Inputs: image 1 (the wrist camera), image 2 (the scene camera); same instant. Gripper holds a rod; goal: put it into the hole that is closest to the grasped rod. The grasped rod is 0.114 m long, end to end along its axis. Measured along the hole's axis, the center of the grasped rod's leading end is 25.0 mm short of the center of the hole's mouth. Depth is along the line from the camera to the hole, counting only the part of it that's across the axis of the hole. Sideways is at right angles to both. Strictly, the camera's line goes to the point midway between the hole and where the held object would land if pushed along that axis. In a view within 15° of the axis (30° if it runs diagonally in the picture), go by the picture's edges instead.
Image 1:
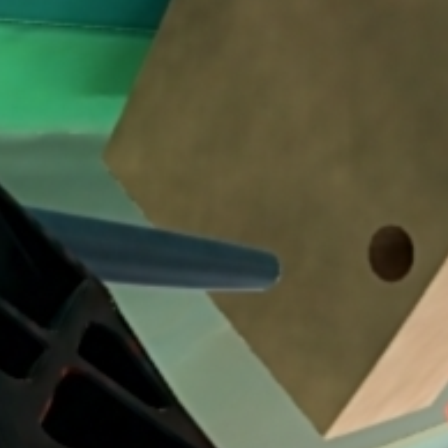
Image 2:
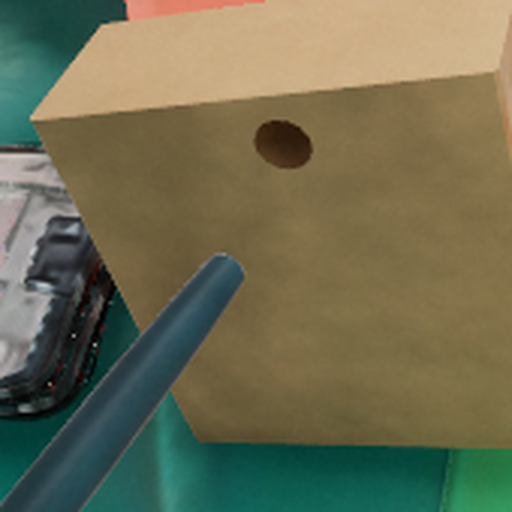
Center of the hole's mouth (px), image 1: (390, 253)
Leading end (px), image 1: (268, 271)
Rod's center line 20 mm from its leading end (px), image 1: (164, 259)
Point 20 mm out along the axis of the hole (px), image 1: (296, 267)
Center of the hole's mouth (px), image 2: (283, 145)
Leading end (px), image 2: (230, 265)
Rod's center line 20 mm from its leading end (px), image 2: (139, 381)
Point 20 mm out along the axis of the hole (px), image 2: (240, 238)
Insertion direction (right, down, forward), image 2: [0.24, -0.65, 0.72]
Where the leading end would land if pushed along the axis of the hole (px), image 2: (284, 146)
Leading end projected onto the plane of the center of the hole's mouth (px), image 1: (389, 253)

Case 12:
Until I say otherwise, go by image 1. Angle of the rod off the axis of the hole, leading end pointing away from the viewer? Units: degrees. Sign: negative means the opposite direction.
10

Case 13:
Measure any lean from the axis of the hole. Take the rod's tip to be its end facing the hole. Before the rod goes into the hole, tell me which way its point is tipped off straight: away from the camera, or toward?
Away

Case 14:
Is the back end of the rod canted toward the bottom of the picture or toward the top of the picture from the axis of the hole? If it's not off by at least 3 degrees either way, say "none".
Up

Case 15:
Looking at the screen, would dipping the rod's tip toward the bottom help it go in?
No

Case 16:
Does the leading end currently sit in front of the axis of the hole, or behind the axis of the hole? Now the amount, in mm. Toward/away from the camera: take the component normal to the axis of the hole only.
0 mm

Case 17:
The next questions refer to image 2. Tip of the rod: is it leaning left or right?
Right.

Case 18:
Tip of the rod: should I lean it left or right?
Left.
